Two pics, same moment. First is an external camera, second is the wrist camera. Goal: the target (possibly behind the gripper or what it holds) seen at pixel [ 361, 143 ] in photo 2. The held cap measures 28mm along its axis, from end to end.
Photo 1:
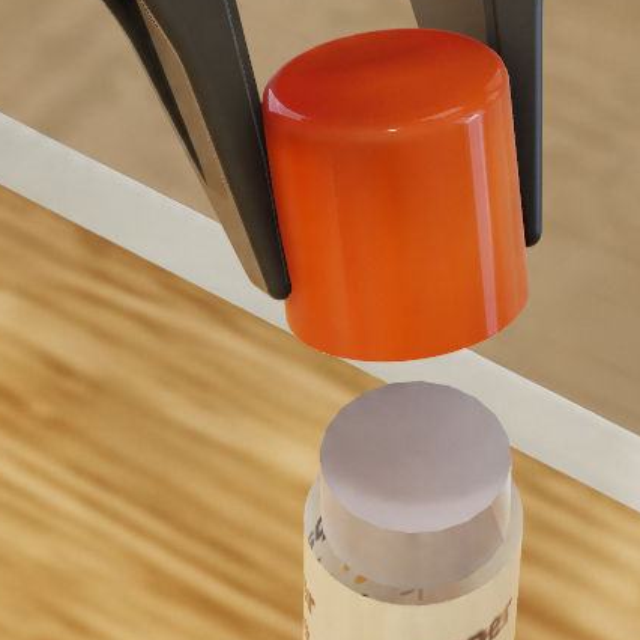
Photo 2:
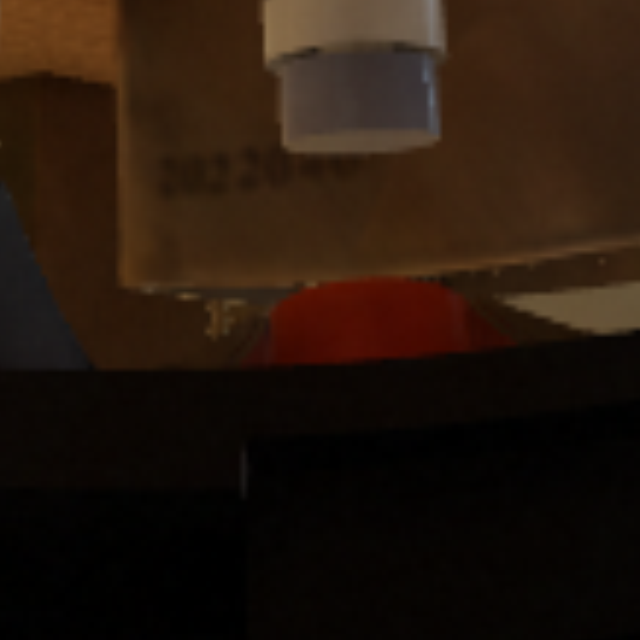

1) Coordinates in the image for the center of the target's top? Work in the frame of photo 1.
[415, 456]
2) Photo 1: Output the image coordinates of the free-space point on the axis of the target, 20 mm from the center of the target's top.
[416, 344]
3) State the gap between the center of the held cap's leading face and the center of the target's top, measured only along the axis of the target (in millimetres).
24.8 mm
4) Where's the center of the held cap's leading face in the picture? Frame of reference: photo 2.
[368, 319]
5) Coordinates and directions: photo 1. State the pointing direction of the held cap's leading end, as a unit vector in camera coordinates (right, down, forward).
[0.08, 0.87, 0.49]
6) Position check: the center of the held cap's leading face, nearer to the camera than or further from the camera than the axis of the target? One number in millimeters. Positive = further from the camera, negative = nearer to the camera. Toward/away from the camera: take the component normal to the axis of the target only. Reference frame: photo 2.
-2.1
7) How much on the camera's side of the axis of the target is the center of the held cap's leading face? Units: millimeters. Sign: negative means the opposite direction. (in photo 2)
+2.1
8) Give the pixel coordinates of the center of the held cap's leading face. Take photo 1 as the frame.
[408, 303]
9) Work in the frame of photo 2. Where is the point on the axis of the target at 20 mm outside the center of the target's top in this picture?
[369, 284]
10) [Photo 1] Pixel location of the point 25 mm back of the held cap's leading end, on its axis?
[381, 97]
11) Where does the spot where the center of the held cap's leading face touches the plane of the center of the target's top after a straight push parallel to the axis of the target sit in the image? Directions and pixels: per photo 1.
[407, 442]
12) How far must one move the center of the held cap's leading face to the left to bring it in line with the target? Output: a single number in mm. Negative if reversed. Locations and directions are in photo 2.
-0.3
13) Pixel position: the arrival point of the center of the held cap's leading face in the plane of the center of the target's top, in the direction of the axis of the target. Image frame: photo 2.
[359, 141]
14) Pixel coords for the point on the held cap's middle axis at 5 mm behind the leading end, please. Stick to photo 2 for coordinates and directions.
[371, 352]
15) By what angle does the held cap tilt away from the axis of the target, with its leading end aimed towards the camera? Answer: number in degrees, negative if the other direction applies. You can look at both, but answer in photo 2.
-23
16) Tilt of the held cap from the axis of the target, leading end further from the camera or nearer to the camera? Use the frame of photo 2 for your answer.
further
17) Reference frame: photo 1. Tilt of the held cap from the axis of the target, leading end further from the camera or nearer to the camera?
nearer
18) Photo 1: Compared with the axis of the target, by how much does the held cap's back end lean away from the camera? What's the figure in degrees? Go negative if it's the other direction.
+22
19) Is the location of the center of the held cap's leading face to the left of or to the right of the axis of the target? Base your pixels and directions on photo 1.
left
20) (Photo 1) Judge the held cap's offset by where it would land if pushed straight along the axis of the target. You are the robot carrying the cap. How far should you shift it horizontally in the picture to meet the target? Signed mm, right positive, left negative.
+0.9 mm
